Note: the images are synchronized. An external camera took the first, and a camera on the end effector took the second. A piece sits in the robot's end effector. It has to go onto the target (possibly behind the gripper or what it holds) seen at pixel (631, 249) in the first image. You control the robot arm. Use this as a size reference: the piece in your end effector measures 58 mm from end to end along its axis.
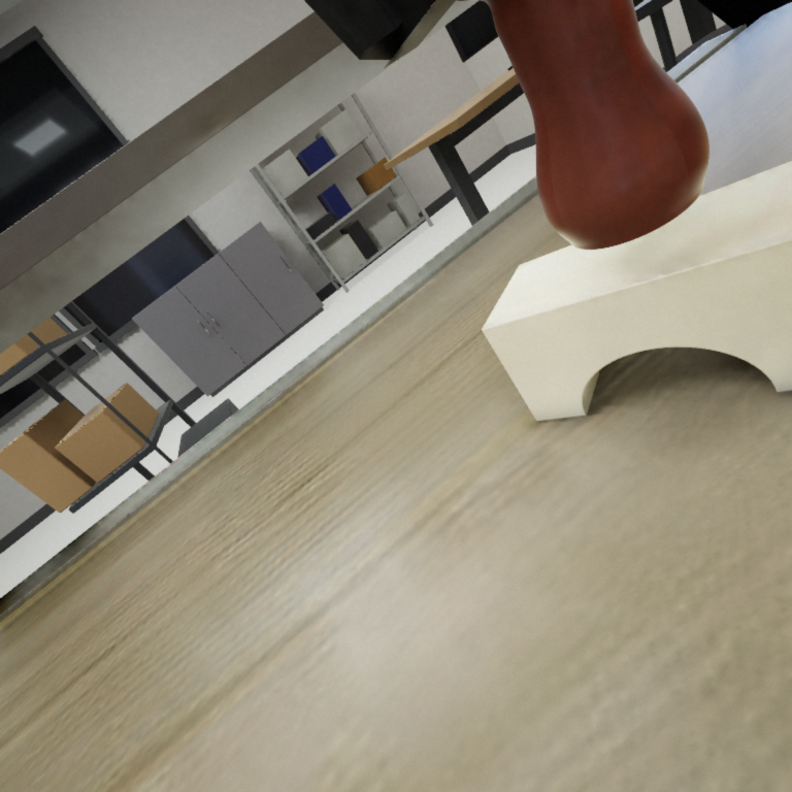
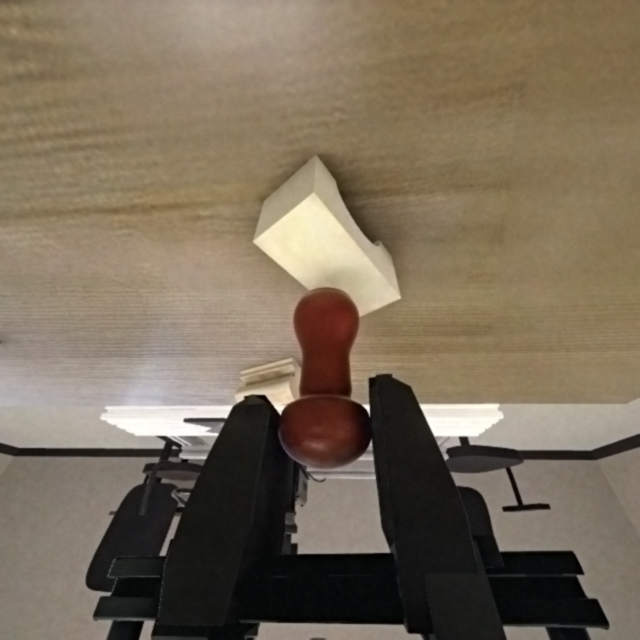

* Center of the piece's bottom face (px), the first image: (632, 213)
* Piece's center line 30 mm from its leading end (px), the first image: (568, 32)
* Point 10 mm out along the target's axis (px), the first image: (612, 204)
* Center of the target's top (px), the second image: (334, 273)
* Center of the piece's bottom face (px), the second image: (326, 304)
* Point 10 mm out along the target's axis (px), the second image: (334, 291)
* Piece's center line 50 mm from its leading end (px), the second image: (324, 436)
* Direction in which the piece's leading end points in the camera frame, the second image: [0.02, -0.82, 0.58]
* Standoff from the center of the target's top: 9.6 mm
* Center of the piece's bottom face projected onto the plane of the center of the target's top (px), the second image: (326, 287)
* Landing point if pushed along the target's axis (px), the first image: (650, 260)
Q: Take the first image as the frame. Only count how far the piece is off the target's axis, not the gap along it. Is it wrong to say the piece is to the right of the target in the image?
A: No
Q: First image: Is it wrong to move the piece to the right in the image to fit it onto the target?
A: Yes
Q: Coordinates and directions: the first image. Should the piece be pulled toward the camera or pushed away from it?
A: pushed
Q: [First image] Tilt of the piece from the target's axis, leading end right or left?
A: Left
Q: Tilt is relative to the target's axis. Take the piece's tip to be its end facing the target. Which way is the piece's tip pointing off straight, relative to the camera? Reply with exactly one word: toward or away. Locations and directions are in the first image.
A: away
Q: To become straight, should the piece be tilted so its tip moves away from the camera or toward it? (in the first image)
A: It should be tilted so its tip moves toward the camera.
